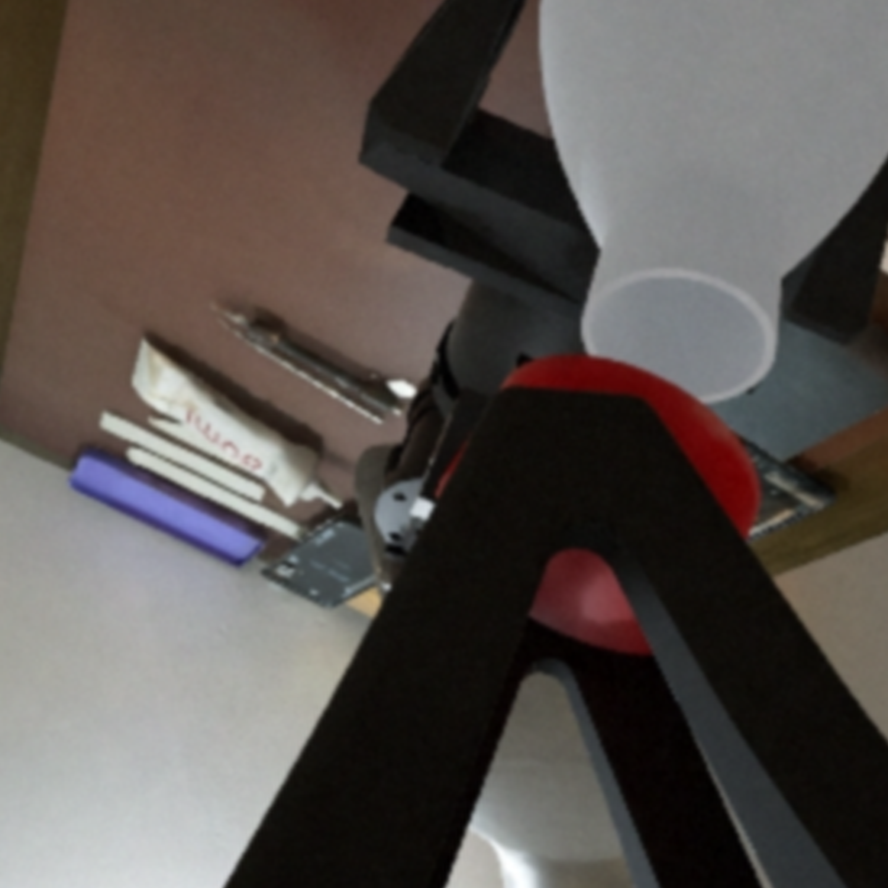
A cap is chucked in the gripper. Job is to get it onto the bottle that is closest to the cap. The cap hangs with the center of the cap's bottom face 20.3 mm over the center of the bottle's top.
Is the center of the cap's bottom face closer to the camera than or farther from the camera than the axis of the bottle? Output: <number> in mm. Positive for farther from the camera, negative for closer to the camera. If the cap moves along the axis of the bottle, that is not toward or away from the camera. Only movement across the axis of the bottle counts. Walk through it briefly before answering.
Leading end at (623, 457), bottle at (676, 342)
Gap along the axis ≈ 20.3 mm
Pushed straight on, it lands at (652, 326)
Its miss has a component of 10.7 px closer to the camera
Scale that way ≈ 5.45 px/mm
Offset = 10.7 / 5.45 = 2.0 mm
Answer: -2.0
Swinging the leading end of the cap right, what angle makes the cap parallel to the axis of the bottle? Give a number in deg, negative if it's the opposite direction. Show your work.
Leading end at (623, 457)
10 mm back along its center line: (587, 527)
If it were straight, that would be at (606, 534)
The difference has a component of 20.5 px left
At about 9.67 px/mm, that's 20.5 / 9.67 = 2.1 mm
Its tail end leans asin(2.1 / 10) = 12° that way, so its leading end points right
Answer: -12
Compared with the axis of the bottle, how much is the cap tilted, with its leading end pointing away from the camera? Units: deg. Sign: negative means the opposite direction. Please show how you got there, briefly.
Leading end at (623, 457)
10 mm back along its center line: (587, 527)
If it were straight, that would be at (606, 534)
The difference has a component of 0.6 px closer to the camera
At about 4.9 px/mm, that's 0.6 / 4.9 = 0.1 mm
Its tail end leans asin(0.1 / 10) = 1° that way, so its leading end points farther from the camera
Answer: 1
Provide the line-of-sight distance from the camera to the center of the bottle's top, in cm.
11.3 cm
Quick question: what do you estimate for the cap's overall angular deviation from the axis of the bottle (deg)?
12°
